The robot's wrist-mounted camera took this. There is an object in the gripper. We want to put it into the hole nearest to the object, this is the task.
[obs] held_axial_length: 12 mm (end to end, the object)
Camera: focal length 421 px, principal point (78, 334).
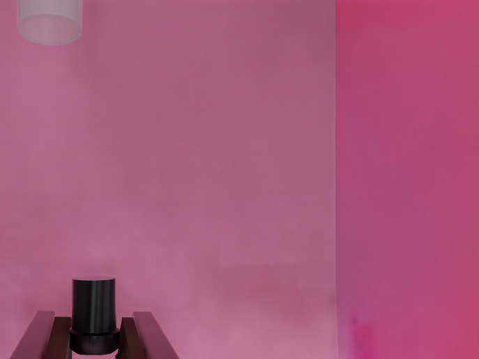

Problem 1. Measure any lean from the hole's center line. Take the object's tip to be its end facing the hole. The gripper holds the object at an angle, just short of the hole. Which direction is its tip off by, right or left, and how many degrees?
Left, 2 degrees

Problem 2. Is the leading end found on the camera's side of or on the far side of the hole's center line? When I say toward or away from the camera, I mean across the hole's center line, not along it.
camera's side

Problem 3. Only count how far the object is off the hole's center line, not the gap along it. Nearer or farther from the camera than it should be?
nearer

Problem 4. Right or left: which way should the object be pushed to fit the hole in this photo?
It should be pushed to the left.

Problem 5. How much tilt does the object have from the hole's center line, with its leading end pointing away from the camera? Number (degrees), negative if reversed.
-1

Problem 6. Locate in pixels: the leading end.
(93, 278)

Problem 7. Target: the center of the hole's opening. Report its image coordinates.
(49, 30)

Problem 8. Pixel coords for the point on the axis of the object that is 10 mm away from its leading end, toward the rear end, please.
(94, 338)

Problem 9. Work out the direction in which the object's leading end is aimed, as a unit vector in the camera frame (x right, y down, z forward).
[-0.02, -0.97, -0.24]

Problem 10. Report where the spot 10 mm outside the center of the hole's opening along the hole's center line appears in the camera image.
(49, 105)

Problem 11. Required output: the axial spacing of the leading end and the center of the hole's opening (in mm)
36 mm

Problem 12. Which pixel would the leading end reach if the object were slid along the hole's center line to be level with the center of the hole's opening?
(100, 23)

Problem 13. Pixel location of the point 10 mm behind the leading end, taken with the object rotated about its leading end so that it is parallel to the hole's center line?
(91, 338)

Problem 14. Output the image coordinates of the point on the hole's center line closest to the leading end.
(48, 275)
